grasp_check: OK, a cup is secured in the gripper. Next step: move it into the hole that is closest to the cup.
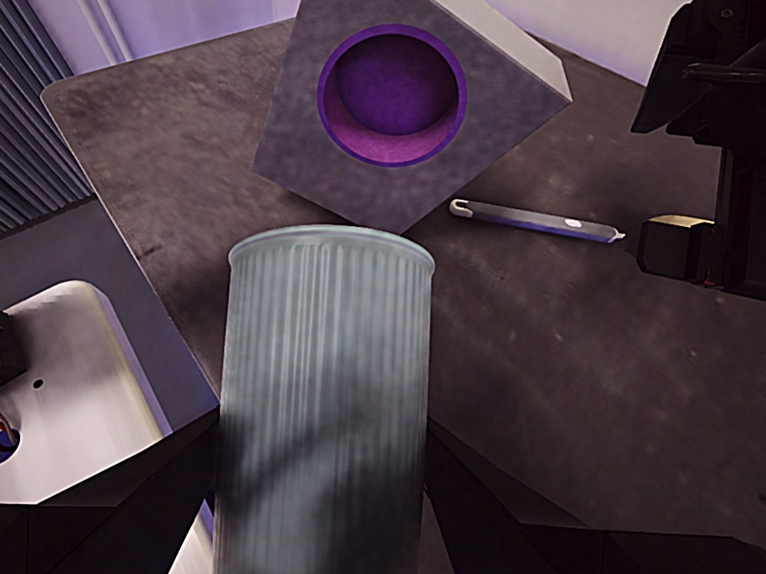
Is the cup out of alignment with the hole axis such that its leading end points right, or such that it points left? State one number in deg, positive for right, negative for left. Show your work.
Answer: Leading end at (331, 267)
50 mm back along its center line: (323, 401)
If it were straight, that would be at (291, 394)
The difference has a component of 33.8 px right
At about 2.9 px/mm, that's 33.8 / 2.9 = 11.7 mm
Its back end leans asin(11.7 / 50) = 14° that way, so its leading end points left
=> -14
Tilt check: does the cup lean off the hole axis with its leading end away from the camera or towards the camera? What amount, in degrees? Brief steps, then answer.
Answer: If it were straight, the cup would be seen about 62° from end-on
It's seen about 71° from end-on
Its back end leans 71 - 62 = 9° away from the camera, so its leading end points towards the camera
=> Towards, 9°
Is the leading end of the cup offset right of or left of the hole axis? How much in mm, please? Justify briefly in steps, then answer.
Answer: Leading end at (331, 267), hole at (387, 109)
Gap along the axis ≈ 118.8 mm
Pushed straight in, it lands at (381, 108)
Its miss has a component of 6.0 px left
Scale that way ≈ 1.59 px/mm
Offset = 6.0 / 1.59 = 3.8 mm
=> Left, 3.8 mm
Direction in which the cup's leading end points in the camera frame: [0.04, -0.91, 0.40]
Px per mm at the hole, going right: 1.6
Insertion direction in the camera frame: [0.25, -0.80, 0.55]
